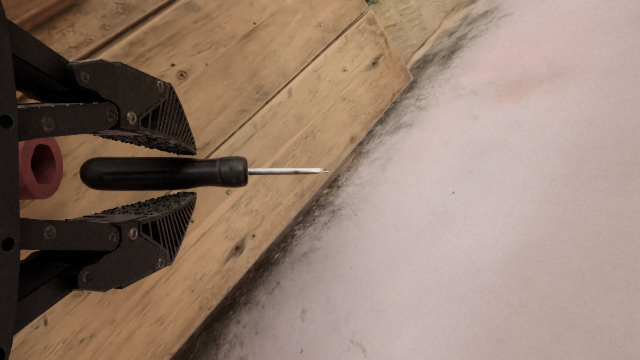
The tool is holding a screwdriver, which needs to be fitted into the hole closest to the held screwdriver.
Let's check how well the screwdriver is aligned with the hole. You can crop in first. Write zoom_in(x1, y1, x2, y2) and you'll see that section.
zoom_in(0, 50, 230, 280)
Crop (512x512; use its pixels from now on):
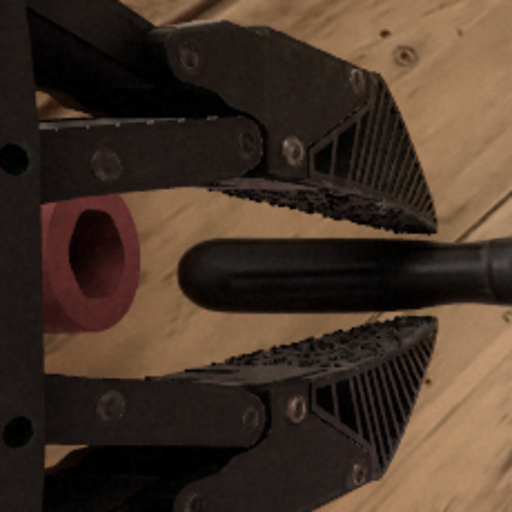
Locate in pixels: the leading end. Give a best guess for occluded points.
(181, 274)
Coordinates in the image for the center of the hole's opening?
(98, 255)
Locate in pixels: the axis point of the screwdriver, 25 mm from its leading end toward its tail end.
(291, 274)
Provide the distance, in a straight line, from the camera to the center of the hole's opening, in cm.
22.8 cm
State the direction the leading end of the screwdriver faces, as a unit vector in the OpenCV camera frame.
[-0.98, 0.01, -0.20]
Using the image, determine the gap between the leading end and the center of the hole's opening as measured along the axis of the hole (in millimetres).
13.5
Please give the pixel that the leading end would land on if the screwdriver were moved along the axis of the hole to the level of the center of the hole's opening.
(119, 275)
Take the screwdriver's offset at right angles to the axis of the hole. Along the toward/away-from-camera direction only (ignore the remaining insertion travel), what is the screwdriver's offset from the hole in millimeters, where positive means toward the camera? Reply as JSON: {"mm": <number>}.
{"mm": -8.2}
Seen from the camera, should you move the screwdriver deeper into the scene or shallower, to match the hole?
Shallower
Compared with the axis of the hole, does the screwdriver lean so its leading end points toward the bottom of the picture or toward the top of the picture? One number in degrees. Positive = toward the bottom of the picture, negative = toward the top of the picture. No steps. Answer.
-1
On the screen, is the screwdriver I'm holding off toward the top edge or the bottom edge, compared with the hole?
bottom
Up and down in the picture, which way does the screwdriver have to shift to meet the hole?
Up
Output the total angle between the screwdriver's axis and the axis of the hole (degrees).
1
